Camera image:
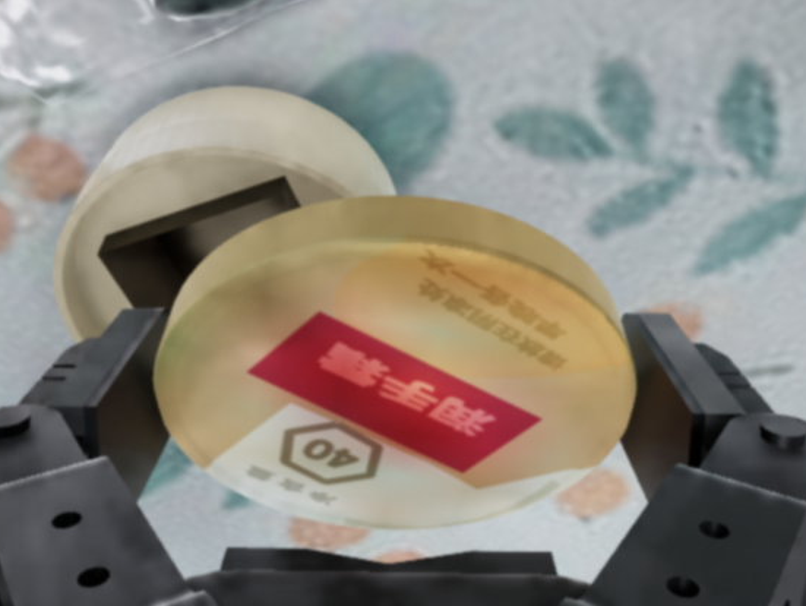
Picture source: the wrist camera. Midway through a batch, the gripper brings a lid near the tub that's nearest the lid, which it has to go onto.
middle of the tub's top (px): (232, 300)
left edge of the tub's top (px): (50, 284)
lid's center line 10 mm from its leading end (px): (393, 412)
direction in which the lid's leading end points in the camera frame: [0.02, -0.66, 0.75]
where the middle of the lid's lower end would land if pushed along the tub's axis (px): (392, 269)

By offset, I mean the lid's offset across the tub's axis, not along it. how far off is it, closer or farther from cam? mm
closer, 11.1 mm

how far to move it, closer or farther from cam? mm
farther, 11.1 mm

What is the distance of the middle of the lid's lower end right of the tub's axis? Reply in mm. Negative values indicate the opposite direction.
29.6

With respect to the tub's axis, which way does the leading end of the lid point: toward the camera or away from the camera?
toward

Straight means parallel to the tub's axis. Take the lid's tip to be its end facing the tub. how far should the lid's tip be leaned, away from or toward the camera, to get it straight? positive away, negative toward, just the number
+9°

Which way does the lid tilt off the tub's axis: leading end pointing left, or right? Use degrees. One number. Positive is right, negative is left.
0
